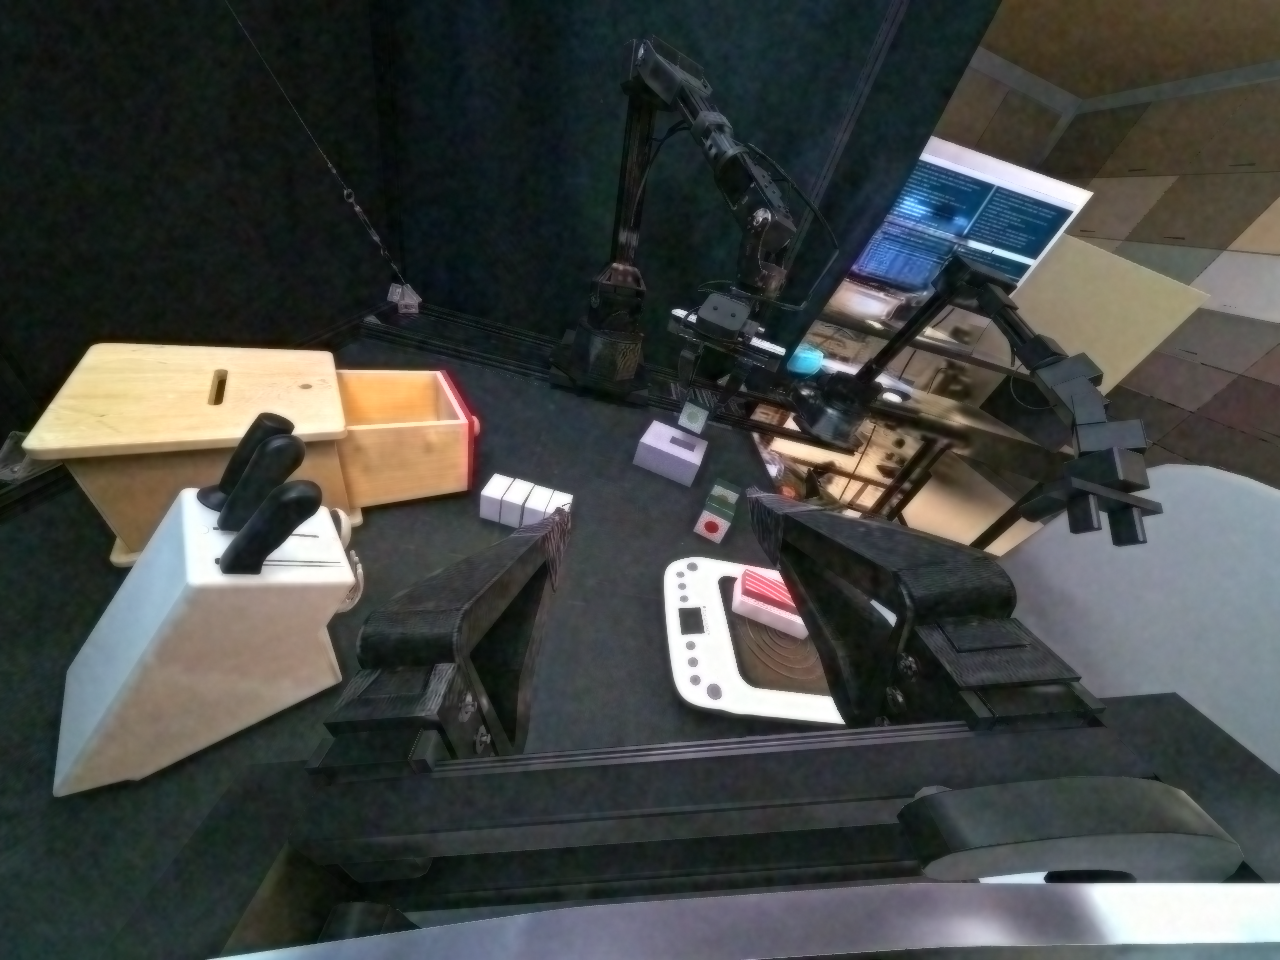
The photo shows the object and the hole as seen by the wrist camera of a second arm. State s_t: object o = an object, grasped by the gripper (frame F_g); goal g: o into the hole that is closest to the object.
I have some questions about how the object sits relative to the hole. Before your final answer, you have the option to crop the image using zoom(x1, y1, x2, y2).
zoom(630, 370, 730, 470)
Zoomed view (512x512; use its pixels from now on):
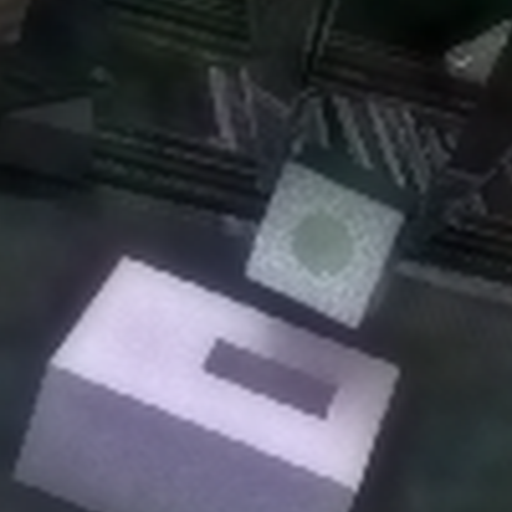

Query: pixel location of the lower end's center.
[311, 293]

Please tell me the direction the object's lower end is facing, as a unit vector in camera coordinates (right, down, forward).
[-0.28, 0.79, 0.55]

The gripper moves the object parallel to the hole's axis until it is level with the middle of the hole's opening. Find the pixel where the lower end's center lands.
[277, 375]

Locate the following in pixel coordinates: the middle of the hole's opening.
[269, 378]

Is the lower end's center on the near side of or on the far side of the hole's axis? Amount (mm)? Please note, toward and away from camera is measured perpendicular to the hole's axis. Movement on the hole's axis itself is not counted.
Can't tell exactly from this view: probably between 6.0 mm to the near side and 8.0 mm to the far side. I'd look again from closer, or from another side.

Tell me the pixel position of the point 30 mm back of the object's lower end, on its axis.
[348, 201]

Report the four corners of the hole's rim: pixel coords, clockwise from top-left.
[217, 337], [338, 386], [324, 420], [199, 369]

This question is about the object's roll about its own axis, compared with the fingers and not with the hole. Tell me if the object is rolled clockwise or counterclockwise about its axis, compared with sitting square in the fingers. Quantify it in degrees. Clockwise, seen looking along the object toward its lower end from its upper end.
clockwise, 4 degrees

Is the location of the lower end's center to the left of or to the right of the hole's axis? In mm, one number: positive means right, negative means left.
1.8

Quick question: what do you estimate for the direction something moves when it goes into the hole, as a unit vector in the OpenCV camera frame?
[-0.27, 0.78, 0.57]

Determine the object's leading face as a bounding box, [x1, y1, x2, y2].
[242, 255, 378, 332]
